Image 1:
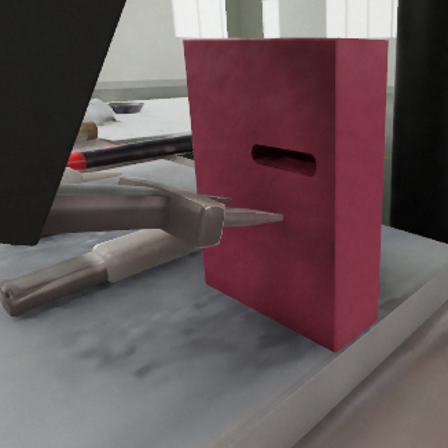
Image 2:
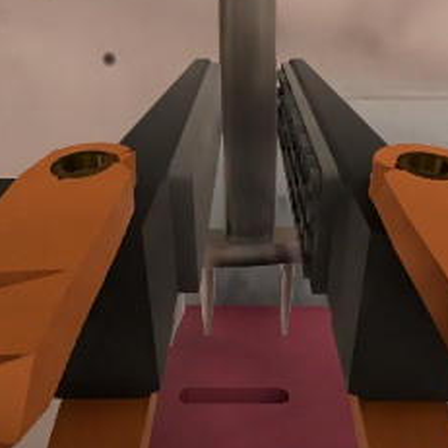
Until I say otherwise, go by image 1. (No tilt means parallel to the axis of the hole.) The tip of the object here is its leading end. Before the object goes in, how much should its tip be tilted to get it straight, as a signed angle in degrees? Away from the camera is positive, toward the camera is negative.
-6°

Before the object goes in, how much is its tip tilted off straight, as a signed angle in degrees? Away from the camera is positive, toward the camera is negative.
+6°

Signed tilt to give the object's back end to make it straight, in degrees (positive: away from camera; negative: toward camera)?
+6°

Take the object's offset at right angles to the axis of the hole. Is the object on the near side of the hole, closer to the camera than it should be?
No

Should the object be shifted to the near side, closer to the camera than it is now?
Yes

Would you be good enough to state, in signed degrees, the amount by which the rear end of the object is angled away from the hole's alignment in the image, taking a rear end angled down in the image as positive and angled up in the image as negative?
-14°

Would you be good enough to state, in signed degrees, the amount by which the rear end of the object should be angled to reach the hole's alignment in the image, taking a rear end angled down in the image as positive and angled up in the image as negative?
+14°

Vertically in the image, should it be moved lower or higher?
Higher

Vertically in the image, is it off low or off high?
Low
